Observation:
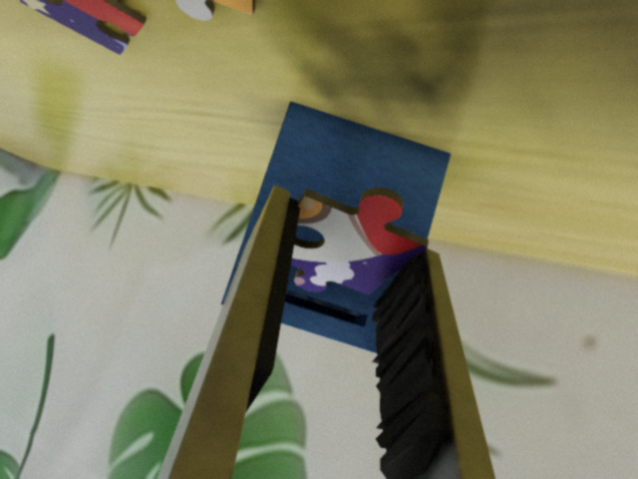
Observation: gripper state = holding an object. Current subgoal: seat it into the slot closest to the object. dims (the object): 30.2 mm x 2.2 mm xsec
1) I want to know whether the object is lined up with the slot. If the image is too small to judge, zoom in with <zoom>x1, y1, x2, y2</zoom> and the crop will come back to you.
<zoom>150, 200, 400, 450</zoom>
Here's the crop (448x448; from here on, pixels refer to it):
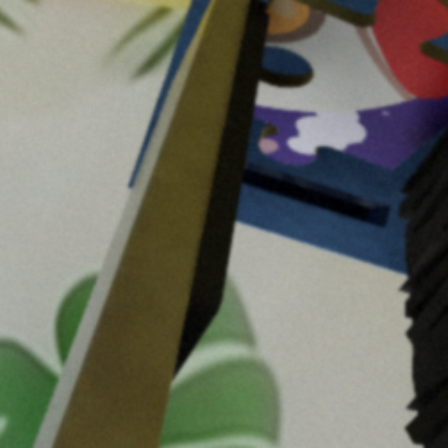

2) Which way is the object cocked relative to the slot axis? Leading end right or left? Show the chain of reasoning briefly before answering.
Leading end at (279, 155)
30 mm back along its center line: (356, 72)
If it were straight, that would be at (290, 139)
The difference has a component of 68.2 px right
At about 7.7 px/mm, that's 68.2 / 7.7 = 8.9 mm
Its tail end leans asin(8.9 / 30) = 17° that way, so its leading end points left
Final answer: left

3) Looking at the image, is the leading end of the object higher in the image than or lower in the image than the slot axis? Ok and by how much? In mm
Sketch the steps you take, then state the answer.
Leading end at (279, 155), slot at (299, 189)
Gap along the axis ≈ 12.8 mm
Pushed straight in, it lands at (275, 160)
Its miss has a component of 29.3 px up in the image
Scale that way ≈ 5.85 px/mm
Offset = 29.3 / 5.85 = 5.0 mm
Final answer: higher, 5.0 mm

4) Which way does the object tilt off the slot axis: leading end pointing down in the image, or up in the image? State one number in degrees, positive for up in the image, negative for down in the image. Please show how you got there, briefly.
Leading end at (279, 155)
30 mm back along its center line: (356, 72)
If it were straight, that would be at (290, 139)
The difference has a component of 70.5 px up in the image
At about 7.68 px/mm, that's 70.5 / 7.68 = 9.2 mm
Its tail end leans asin(9.2 / 30) = 18° that way, so its leading end points down in the image
Final answer: -18
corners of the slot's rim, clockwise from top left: (214, 150), (390, 206), (384, 228), (207, 172)
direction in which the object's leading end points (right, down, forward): [-0.36, 0.44, 0.82]
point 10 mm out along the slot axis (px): (304, 187)
